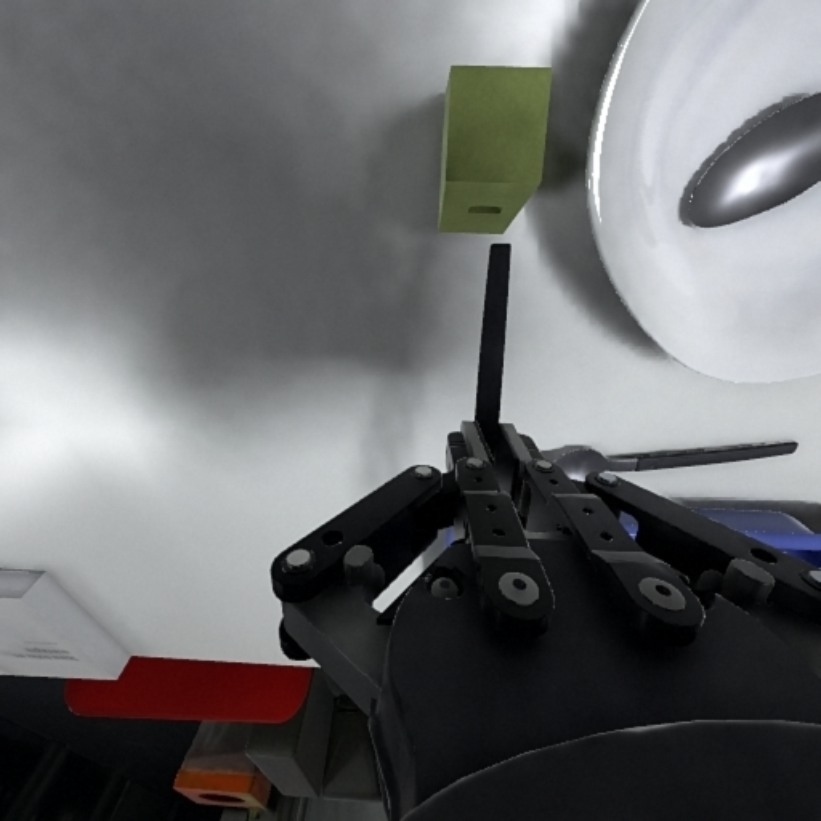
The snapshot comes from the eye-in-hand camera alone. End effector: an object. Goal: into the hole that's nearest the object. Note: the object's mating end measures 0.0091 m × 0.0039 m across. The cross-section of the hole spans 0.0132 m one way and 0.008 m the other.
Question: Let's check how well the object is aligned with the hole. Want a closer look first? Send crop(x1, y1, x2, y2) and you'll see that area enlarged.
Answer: crop(420, 180, 590, 350)
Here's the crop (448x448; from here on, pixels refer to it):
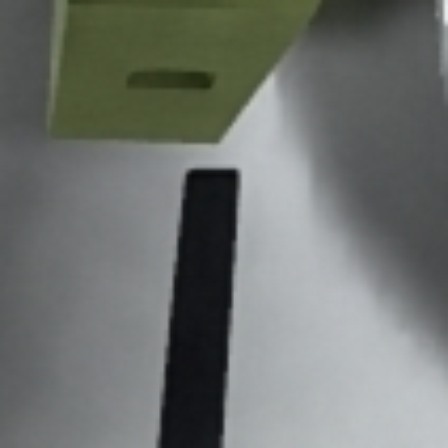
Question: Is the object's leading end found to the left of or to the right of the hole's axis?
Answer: right
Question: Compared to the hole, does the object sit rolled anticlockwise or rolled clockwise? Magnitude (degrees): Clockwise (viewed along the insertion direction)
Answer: Can't tell exactly from this view: probably between 6° clockwise and 27° anticlockwise. A closer look or another angle would help.
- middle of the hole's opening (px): x=171, y=79
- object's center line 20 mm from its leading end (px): x=201, y=301
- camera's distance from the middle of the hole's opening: 16.9 cm
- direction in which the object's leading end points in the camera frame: [0.04, -0.98, -0.19]
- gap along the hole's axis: 12 mm
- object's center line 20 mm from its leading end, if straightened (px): x=202, y=301
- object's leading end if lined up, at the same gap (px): x=165, y=162
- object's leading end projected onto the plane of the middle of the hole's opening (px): x=219, y=86
